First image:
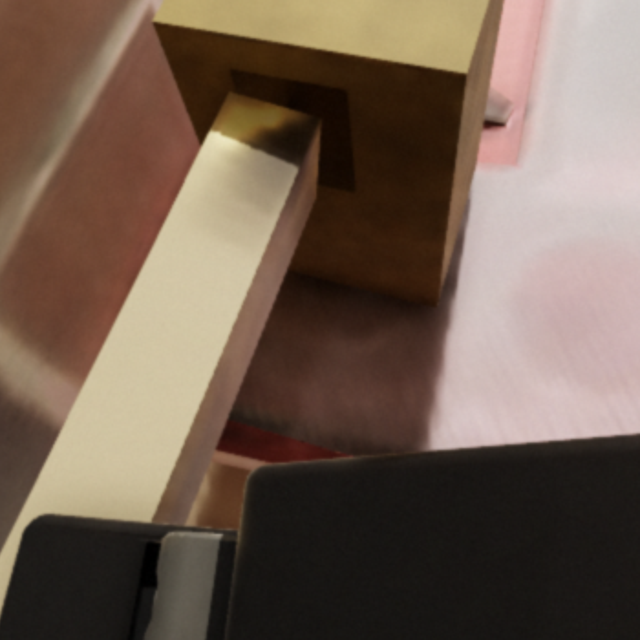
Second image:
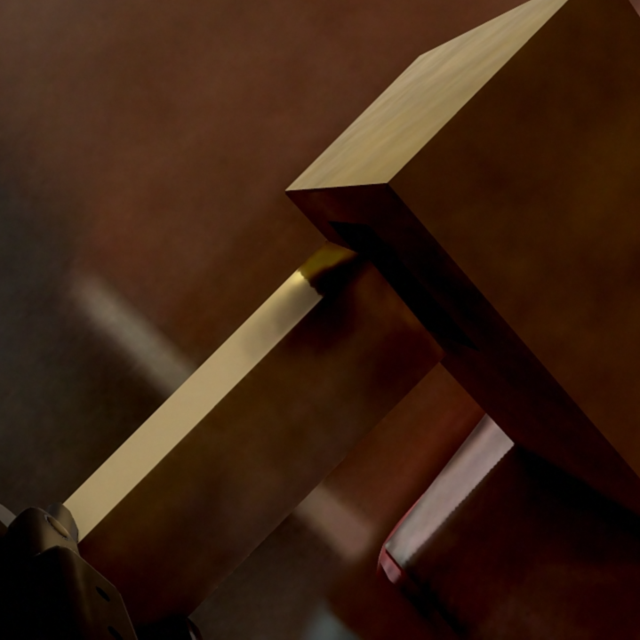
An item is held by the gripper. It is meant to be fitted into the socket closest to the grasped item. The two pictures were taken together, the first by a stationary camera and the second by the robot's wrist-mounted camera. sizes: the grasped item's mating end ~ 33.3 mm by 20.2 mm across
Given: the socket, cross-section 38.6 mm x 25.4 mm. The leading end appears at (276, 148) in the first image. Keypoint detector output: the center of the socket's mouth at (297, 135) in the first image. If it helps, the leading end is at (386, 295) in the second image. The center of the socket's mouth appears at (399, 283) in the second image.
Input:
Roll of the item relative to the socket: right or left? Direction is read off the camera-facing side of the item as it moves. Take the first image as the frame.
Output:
Right
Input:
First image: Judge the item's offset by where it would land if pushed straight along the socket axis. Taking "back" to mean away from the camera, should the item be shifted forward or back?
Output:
forward
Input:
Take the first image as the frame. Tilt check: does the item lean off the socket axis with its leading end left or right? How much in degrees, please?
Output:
Right, 1°
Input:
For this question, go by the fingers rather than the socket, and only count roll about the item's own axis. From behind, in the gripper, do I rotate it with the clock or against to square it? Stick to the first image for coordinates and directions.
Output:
against
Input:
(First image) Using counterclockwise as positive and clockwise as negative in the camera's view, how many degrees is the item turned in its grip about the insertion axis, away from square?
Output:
-17°
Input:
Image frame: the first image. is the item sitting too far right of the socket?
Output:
no
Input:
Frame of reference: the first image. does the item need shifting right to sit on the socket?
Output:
yes
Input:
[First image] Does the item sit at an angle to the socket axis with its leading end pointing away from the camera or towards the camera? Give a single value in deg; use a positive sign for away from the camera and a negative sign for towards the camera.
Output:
0
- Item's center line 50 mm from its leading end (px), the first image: (187, 349)
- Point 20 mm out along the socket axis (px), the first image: (266, 210)
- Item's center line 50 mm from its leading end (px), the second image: (235, 446)
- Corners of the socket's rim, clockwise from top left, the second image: (326, 220), (368, 224), (482, 352), (424, 328)
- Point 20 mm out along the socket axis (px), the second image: (338, 345)
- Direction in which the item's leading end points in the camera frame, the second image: [0.71, -0.70, 0.04]
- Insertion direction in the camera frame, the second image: [0.70, -0.71, 0.05]
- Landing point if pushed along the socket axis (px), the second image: (396, 285)
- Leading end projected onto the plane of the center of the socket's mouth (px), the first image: (281, 136)
